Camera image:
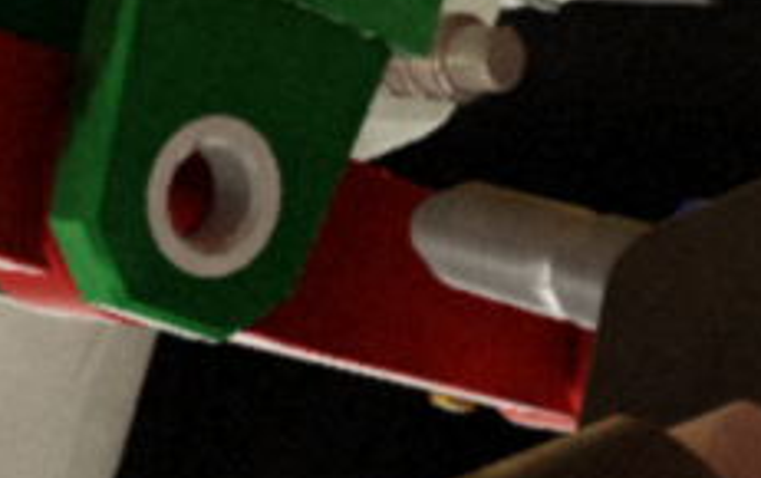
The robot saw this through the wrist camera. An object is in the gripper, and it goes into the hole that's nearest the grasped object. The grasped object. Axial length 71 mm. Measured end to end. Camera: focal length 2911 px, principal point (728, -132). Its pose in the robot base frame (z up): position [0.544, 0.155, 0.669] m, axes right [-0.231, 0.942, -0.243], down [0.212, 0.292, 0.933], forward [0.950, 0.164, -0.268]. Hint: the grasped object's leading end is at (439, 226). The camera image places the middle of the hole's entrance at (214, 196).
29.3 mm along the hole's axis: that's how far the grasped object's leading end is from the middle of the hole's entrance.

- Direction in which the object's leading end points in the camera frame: [-0.59, -0.04, 0.81]
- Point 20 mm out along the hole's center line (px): (380, 211)
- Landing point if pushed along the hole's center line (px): (188, 202)
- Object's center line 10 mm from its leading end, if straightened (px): (537, 236)

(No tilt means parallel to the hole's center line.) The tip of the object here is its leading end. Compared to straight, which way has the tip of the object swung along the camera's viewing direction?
Away from the camera

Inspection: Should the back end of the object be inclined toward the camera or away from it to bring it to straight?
The back end should be inclined 8° away from the camera.

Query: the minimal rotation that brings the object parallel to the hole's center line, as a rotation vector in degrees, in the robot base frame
[-4, -6, -7]

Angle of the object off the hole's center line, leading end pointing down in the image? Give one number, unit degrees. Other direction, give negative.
-5

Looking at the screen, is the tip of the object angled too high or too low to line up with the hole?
Too high

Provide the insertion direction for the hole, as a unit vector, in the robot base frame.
[0.84, -0.54, 0.01]

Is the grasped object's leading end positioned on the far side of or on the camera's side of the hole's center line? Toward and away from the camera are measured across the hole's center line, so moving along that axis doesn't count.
Camera's side

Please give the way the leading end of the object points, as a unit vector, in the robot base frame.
[0.90, -0.43, -0.11]
